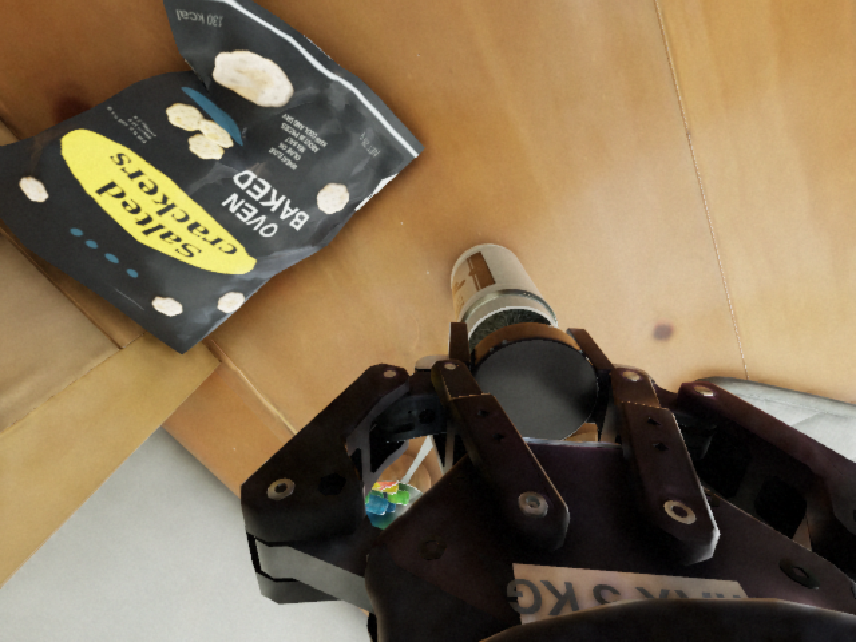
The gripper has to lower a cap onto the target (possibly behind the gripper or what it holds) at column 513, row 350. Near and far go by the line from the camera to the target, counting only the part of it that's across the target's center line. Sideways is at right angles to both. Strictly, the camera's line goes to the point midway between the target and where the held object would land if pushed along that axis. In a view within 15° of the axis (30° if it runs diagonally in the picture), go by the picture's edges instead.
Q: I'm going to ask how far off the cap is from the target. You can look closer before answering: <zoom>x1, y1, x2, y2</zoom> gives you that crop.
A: <zoom>430, 270, 620, 460</zoom>
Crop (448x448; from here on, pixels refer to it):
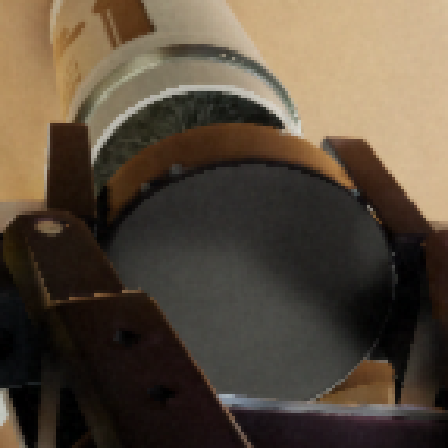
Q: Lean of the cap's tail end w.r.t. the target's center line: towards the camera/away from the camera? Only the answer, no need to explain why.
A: Towards
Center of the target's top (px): (196, 189)
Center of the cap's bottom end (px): (222, 254)
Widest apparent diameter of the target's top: 235 px
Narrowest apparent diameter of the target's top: 197 px
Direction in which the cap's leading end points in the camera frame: [0.04, -0.39, 0.92]
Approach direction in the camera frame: [0.01, -0.44, 0.90]
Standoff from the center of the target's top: 18.9 mm
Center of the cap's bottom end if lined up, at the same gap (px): (218, 251)
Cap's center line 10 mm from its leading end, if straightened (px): (236, 293)
